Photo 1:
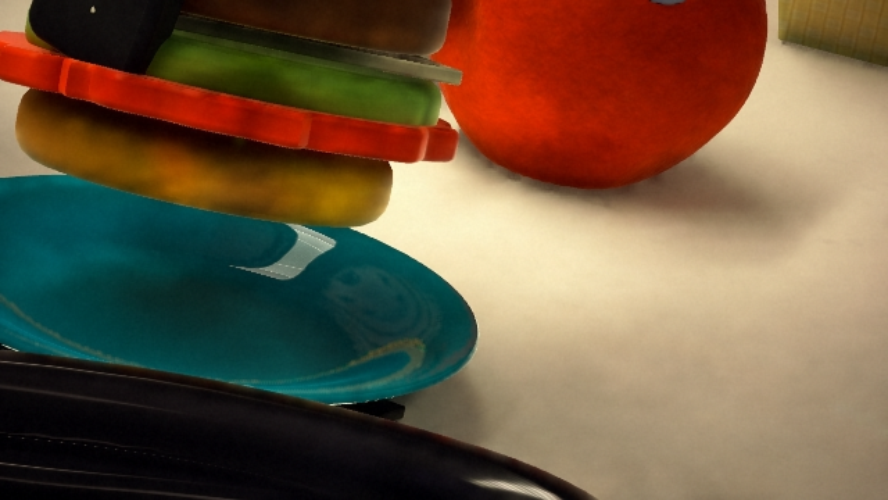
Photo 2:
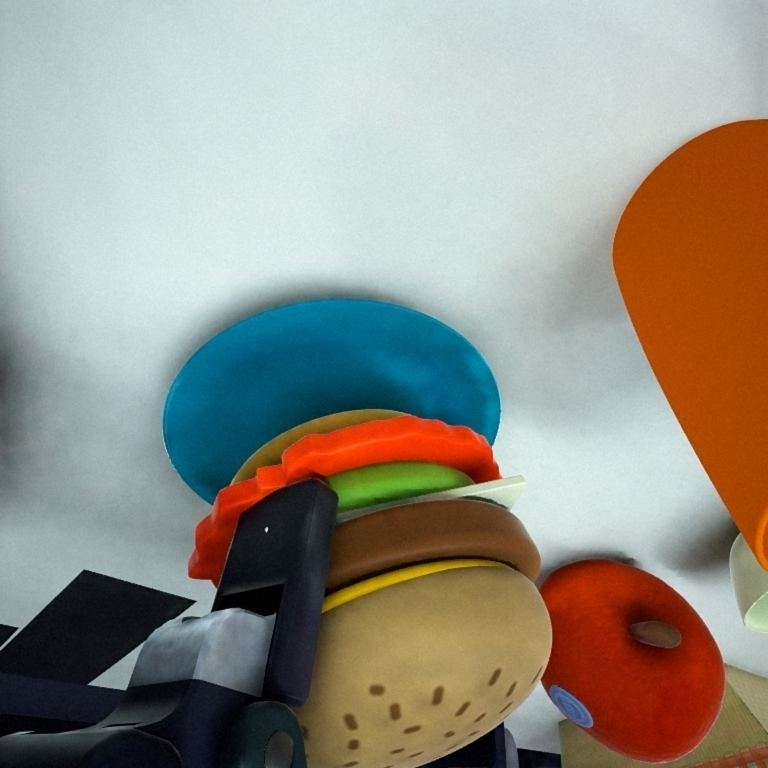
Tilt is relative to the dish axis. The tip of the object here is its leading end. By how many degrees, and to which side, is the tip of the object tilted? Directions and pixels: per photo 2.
9° to the left

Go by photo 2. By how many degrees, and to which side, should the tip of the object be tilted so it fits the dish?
9° to the right

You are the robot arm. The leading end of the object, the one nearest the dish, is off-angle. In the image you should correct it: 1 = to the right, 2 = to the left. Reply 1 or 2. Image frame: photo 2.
1

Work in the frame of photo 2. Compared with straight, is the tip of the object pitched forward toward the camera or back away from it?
The tip is pitched forward toward the camera.

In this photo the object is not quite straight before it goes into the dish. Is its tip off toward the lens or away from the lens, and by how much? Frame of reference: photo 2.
Toward the lens, 5°

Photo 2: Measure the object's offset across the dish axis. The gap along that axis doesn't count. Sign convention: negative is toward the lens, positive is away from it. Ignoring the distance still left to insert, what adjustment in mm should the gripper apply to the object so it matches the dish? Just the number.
1
